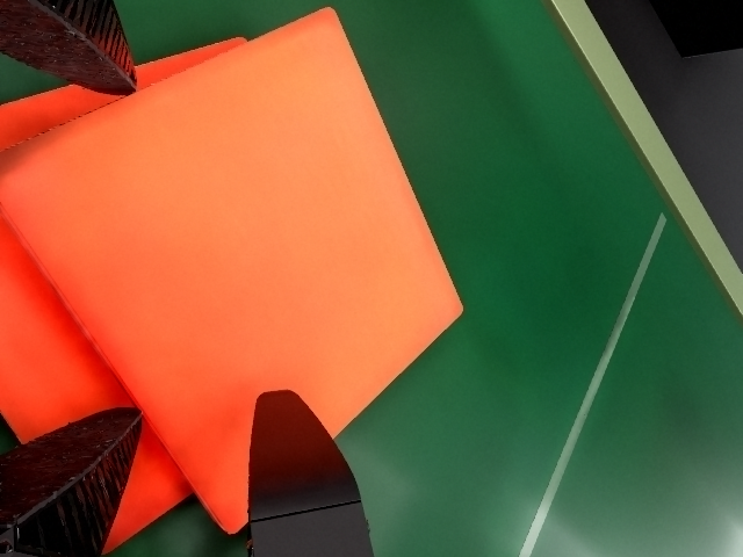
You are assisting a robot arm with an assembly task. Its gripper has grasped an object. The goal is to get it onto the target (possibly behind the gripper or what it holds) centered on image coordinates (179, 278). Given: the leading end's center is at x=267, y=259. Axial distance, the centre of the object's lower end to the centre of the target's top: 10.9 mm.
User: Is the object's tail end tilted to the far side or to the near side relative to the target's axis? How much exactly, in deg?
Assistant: far side, 1 deg
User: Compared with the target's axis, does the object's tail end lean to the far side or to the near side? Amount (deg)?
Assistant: far side, 1 deg
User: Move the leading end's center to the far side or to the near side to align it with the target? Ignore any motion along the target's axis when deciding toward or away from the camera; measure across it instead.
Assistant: near side
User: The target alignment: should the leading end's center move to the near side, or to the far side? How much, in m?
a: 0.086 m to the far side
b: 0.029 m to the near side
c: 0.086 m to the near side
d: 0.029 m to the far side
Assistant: b
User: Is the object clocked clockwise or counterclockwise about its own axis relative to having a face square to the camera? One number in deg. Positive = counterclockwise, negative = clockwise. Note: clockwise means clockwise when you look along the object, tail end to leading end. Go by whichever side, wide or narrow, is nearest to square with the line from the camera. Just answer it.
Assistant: +36
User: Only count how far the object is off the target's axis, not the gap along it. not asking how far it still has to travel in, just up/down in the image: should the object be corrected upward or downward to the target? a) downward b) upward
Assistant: a
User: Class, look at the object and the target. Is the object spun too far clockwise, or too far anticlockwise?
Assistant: anticlockwise
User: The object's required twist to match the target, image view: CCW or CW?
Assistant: CW
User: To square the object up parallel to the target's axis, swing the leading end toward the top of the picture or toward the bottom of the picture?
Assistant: down
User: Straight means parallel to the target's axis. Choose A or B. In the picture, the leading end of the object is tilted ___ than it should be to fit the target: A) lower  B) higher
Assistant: B
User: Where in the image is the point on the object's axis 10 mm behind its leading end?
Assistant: x=281, y=260
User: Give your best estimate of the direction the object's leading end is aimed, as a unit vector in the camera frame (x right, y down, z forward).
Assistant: [-0.62, -0.06, 0.78]
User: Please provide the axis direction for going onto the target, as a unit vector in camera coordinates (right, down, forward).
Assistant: [-0.60, 0.05, 0.80]
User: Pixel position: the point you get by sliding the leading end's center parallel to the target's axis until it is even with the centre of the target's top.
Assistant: x=254, y=261
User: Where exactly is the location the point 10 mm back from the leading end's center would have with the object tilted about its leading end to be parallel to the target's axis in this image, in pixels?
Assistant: x=280, y=257
